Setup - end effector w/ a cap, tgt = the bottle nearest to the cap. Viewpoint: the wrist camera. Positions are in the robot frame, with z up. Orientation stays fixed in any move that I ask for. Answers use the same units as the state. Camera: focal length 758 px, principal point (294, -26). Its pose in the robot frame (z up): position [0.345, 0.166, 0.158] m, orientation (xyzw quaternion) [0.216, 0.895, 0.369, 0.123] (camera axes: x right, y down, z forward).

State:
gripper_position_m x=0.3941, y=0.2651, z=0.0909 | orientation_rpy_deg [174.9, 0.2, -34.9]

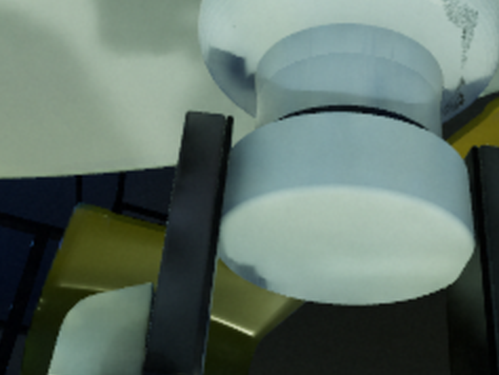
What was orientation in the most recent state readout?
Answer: [174.9, 0.2, -34.9]
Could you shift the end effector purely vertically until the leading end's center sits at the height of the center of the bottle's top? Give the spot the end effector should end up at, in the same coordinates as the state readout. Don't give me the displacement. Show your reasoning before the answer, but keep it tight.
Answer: Now at x=0.3941, y=0.2651, z=0.0909
Move by x=0.0000, y=0.0000, z=-0.0027
x: 0.3941 + 0.0000 = 0.3941
y: 0.2651 + 0.0000 = 0.2651
z: 0.0909 - 0.0027 = 0.0882
So: x=0.3941, y=0.2651, z=0.0882
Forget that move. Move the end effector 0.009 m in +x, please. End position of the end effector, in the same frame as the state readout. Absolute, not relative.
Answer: x=0.4031, y=0.2651, z=0.0909
